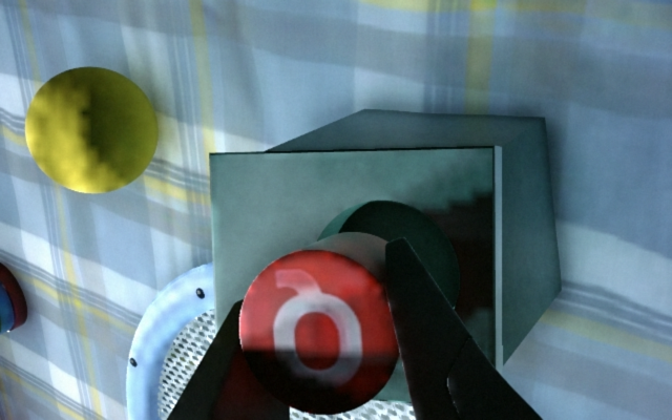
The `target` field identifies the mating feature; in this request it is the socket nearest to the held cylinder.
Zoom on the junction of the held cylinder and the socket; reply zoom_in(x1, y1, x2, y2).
zoom_in(160, 80, 500, 420)
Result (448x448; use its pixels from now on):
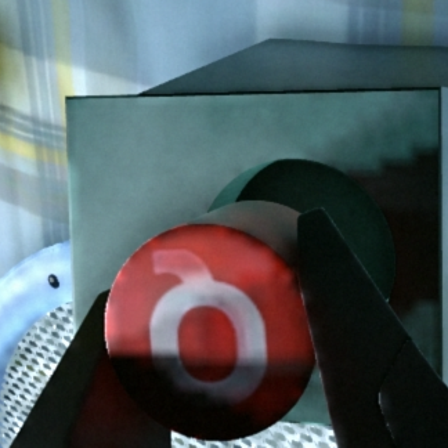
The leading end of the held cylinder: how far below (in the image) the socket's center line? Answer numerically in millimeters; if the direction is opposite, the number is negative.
5.2
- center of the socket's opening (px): (293, 259)
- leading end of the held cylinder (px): (258, 289)
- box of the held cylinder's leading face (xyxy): [172, 199, 348, 378]
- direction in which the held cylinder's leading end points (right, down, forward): [0.27, -0.08, 0.96]
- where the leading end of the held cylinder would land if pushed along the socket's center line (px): (259, 288)
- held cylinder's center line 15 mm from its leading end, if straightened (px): (233, 310)
